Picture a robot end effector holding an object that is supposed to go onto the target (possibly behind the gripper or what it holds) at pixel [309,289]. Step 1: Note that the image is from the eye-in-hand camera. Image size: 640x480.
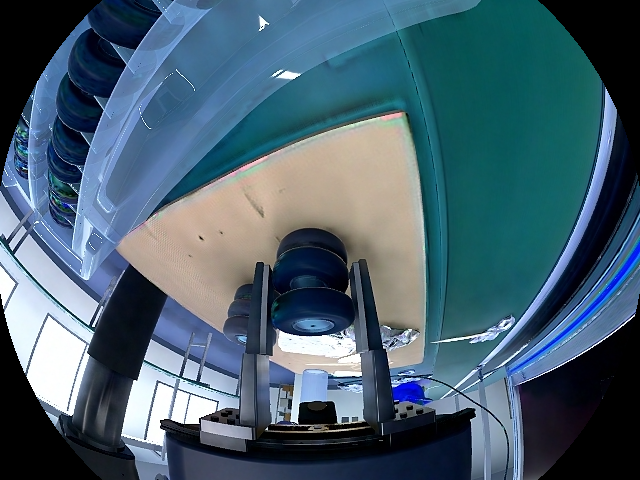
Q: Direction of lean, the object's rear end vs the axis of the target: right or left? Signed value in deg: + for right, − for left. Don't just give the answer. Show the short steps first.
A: Leading end at [312, 302]
10 mm back along its center line: [313, 319]
If it were straight, that would be at [311, 319]
The difference has a component of 2.2 px right
At about 1.93 px/mm, that's 2.2 / 1.93 = 1.1 mm
Its rear end leans asin(1.1 / 10) = 6° that way, so its leading end points left
Answer: 6

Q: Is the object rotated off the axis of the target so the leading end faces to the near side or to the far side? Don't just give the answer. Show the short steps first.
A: If it were straight, the object would be seen about 61° from end-on
It's seen about 66° from end-on
Its rear end leans 66 - 61 = 5° to the far side, so its leading end points to the near side
Answer: near side

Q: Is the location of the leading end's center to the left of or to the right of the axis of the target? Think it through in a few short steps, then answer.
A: Leading end at [312, 302], target at [309, 289]
Gap along the axis ≈ 7.2 mm
Pushed straight on, it lands at [313, 291]
Its miss has a component of 4.5 px right
Scale that way ≈ 1.8 px/mm
Offset = 4.5 / 1.8 = 2.5 mm
Answer: right
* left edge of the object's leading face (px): [274, 302]
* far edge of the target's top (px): [307, 306]
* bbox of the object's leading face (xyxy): [274, 284, 350, 315]
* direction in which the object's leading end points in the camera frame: [-0.05, -0.76, 0.65]
